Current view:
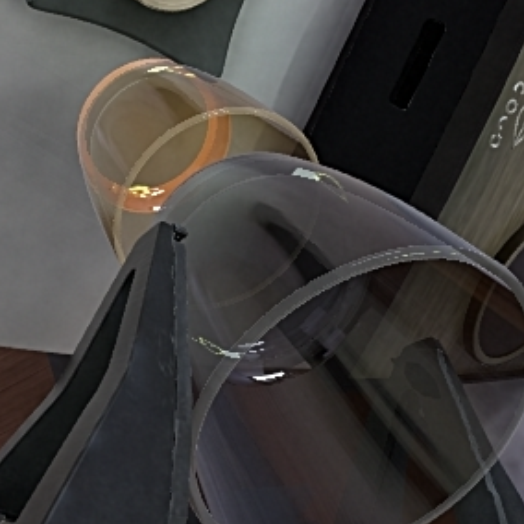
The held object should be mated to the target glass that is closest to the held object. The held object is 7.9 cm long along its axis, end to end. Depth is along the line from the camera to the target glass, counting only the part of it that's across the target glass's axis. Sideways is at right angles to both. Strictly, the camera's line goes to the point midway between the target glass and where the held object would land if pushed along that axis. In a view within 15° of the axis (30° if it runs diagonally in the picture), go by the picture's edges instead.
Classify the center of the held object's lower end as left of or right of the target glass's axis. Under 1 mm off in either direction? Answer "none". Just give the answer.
left
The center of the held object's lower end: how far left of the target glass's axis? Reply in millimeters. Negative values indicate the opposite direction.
2
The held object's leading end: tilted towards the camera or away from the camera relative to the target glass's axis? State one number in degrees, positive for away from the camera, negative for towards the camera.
13
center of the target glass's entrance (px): [225, 217]
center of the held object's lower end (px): [251, 257]
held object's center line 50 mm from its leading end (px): [320, 350]
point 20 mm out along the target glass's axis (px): [253, 249]
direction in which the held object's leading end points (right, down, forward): [-0.34, -0.27, 0.90]
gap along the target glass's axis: 23 mm
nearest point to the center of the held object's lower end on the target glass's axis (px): [258, 255]
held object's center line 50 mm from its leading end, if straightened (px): [351, 369]
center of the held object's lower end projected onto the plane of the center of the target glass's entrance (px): [218, 220]
